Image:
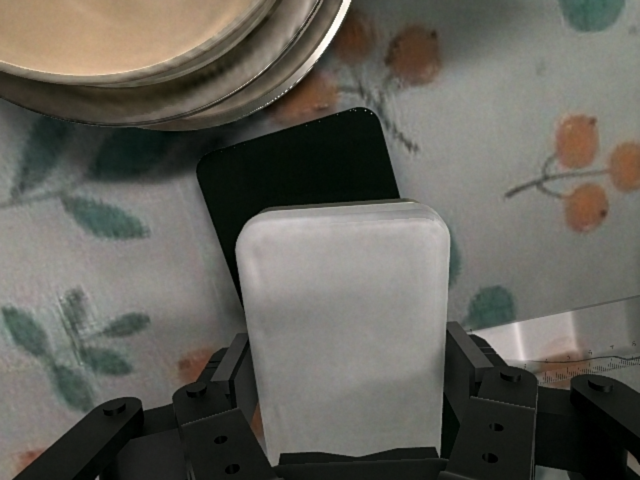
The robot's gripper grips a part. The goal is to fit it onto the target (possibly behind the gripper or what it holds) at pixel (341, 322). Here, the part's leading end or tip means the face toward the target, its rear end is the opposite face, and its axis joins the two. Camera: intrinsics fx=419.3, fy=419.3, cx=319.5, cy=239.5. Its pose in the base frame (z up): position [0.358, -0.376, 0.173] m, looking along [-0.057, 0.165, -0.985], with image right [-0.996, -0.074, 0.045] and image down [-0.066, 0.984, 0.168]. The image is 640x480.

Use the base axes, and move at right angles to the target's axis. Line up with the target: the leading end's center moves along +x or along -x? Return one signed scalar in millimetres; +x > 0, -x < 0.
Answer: 0
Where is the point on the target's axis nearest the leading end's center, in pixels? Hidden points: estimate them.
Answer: (345, 337)
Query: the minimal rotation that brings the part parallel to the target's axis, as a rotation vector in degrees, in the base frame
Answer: [12, -2, 0]
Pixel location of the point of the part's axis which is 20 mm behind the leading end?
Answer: (349, 371)
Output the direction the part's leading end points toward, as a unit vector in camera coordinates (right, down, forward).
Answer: [0.01, -0.37, 0.93]
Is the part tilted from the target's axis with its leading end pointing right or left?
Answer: Right
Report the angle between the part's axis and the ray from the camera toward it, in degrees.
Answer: 35°
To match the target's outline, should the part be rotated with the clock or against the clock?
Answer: against
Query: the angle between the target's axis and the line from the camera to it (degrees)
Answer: 22°
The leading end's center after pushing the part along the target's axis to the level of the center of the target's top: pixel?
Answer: (342, 321)
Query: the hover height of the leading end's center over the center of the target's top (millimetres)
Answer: 16 mm
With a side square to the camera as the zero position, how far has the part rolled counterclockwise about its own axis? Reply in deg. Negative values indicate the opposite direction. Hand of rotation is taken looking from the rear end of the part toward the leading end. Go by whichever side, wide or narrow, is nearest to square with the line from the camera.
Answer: -1
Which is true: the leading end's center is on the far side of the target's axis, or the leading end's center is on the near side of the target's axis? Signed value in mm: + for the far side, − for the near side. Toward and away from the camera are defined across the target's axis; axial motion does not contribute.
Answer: -1
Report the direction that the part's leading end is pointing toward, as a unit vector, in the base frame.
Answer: [-0.04, -0.21, -0.98]
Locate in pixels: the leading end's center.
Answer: (346, 335)
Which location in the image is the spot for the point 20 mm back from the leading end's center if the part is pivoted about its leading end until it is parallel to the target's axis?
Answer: (352, 359)
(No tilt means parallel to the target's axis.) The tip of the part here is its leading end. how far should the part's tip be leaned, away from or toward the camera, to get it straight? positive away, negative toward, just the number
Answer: +11°
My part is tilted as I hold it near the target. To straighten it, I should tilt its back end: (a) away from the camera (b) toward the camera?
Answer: b
